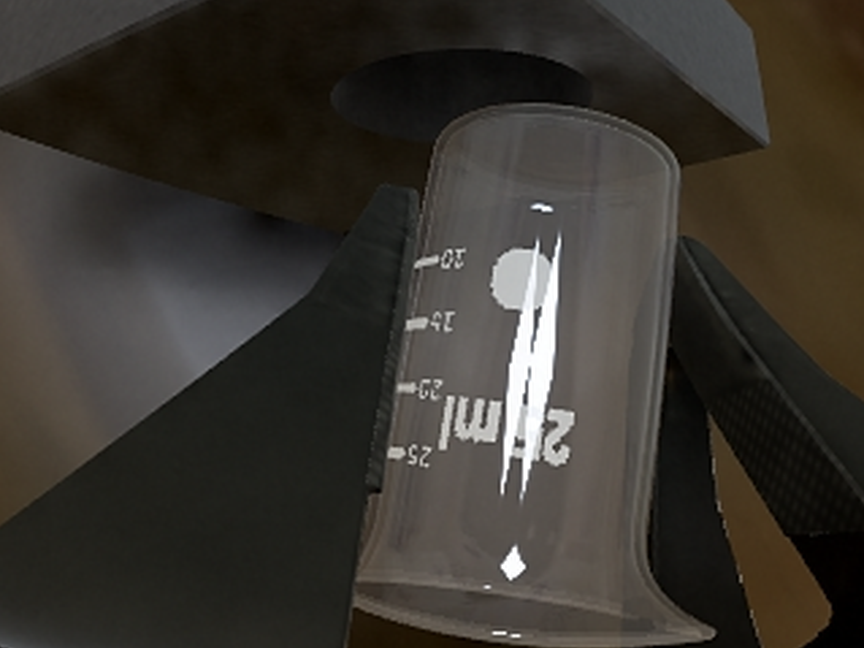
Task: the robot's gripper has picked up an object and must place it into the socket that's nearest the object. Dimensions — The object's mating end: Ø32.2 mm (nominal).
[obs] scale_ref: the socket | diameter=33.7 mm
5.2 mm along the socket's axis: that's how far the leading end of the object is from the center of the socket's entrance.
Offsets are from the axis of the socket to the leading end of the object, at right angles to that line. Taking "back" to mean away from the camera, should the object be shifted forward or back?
forward
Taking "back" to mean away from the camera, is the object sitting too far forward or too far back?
too far back
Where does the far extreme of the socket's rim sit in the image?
(470,143)
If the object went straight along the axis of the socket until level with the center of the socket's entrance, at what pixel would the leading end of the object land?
(557,110)
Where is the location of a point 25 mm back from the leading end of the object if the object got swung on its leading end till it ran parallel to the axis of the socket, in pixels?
(572,338)
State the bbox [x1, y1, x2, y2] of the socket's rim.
[330, 48, 593, 143]
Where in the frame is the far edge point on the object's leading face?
(555,186)
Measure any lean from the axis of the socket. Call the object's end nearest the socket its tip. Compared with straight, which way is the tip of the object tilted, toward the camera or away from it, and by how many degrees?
Away from the camera, 5°
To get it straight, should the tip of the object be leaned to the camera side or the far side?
Lean it 5° to the camera side.
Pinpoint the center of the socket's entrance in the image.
(462,102)
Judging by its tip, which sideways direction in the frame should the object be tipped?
Left
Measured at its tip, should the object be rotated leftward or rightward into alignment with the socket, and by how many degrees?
Leftward, 11°
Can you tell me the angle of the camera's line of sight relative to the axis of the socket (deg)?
69
